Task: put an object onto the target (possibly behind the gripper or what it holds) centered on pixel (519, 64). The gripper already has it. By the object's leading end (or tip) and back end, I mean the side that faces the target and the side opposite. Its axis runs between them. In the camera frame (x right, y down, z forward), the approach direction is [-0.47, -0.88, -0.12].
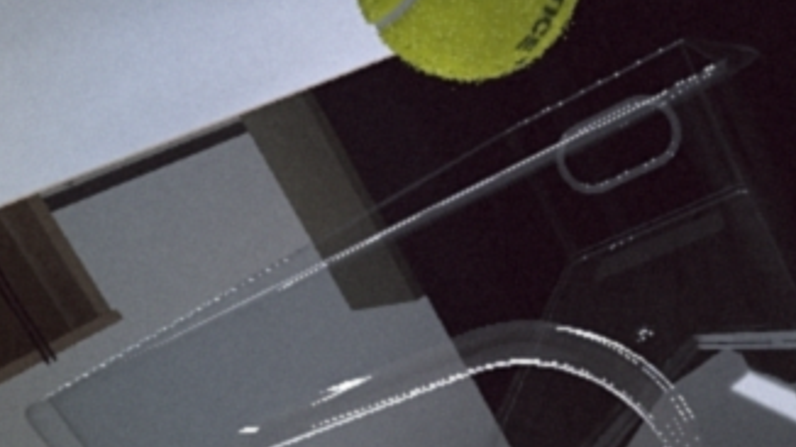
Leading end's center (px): (535, 121)
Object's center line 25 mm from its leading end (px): (574, 198)
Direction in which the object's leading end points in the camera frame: [-0.46, -0.88, -0.11]
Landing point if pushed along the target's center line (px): (508, 69)
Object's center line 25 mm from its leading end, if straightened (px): (574, 198)
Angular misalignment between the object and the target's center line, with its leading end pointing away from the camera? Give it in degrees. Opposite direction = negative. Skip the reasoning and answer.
0
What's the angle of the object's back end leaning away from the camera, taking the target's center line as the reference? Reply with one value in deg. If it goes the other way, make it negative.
0
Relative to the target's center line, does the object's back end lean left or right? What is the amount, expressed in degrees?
0 deg
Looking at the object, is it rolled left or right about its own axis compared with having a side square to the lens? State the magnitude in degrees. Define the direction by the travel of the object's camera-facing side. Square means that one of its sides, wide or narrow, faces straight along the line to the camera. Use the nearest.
Left, 13 deg
